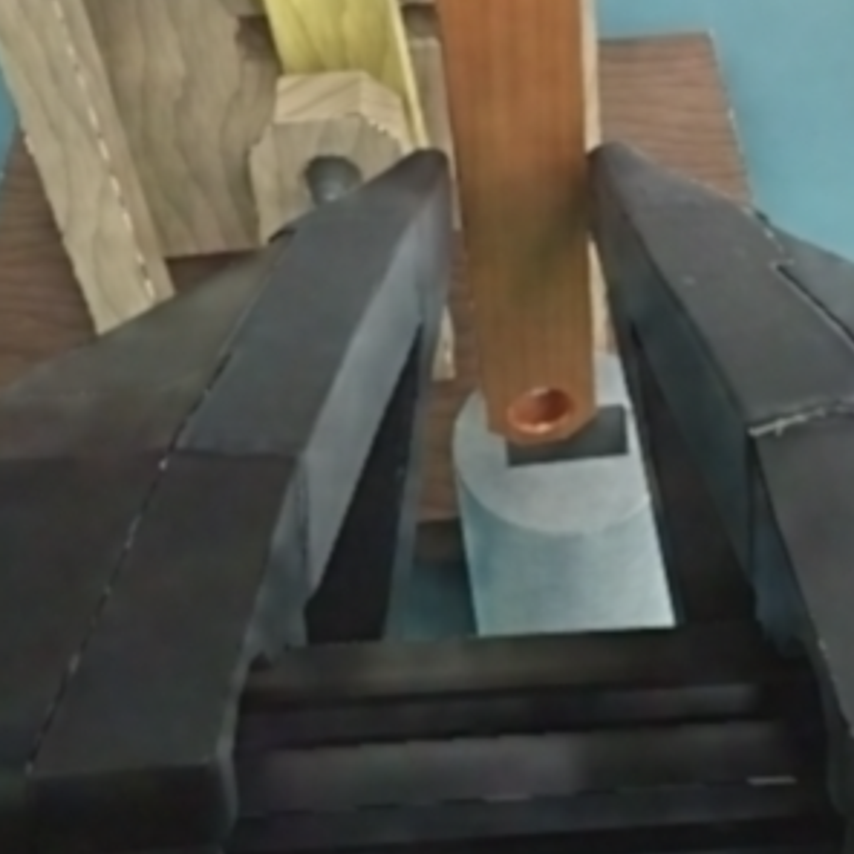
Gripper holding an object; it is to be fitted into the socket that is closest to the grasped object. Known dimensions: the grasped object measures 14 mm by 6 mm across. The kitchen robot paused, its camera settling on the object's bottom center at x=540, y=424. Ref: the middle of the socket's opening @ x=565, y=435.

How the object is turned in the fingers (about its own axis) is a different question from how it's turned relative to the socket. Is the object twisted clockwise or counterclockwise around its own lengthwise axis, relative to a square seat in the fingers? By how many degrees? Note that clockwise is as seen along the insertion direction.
counterclockwise, 7°
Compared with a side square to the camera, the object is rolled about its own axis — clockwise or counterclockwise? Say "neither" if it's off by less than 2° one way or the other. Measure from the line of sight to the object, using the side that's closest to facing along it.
counterclockwise
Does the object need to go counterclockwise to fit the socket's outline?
No
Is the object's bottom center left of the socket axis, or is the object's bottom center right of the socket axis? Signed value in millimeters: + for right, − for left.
-3.1
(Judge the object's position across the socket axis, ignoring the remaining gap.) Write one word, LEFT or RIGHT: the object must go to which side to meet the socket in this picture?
RIGHT
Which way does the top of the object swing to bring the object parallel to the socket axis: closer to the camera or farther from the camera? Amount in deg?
farther, 1°
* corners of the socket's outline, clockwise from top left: x=500, y=415, x=624, y=402, x=631, y=455, x=503, y=468
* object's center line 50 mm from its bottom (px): x=519, y=148
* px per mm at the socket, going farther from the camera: 6.2
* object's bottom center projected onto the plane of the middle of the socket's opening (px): x=542, y=439
